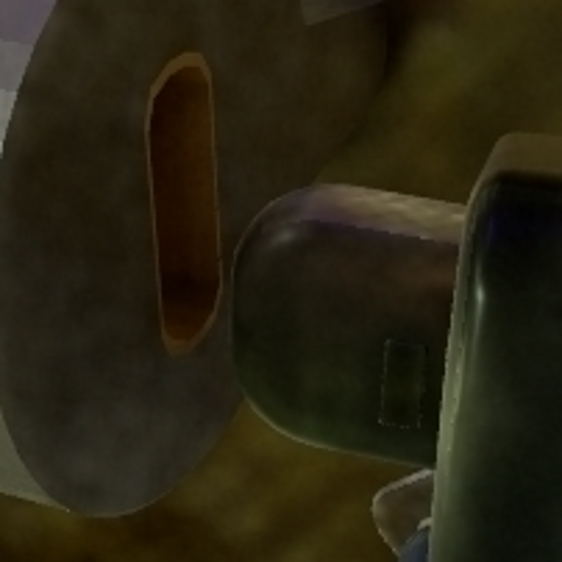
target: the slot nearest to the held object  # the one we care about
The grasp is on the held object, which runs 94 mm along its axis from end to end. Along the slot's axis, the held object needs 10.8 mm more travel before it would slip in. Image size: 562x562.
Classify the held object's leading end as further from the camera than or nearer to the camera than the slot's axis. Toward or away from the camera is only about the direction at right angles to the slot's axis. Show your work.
Leading end at (234, 301), slot at (186, 210)
Gap along the axis ≈ 10.8 mm
Pushed straight in, it lands at (160, 285)
Its miss has a component of 10.6 px nearer to the camera
Scale that way ≈ 3.57 px/mm
Offset = 10.6 / 3.57 = 3.0 mm
Final answer: nearer

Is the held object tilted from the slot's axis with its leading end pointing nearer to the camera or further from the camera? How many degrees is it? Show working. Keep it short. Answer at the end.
If it were straight, the held object would be seen about 65° from end-on
It's seen about 74° from end-on
Its tail end leans 74 - 65 = 9° further from the camera, so its leading end points nearer to the camera
Final answer: nearer, 9 degrees

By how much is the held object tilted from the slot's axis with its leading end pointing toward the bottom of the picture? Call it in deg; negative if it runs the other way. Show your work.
Leading end at (234, 301)
20 mm back along its center line: (385, 330)
If it were straight, that would be at (378, 333)
The difference has a component of 3.3 px toward the top of the picture
At about 7.99 px/mm, that's 3.3 / 7.99 = 0.4 mm
Its tail end leans asin(0.4 / 20) = 1° that way, so its leading end points toward the bottom of the picture
Final answer: 1
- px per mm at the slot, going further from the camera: 3.5
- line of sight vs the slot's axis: 63 degrees
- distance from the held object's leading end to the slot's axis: 10.9 mm
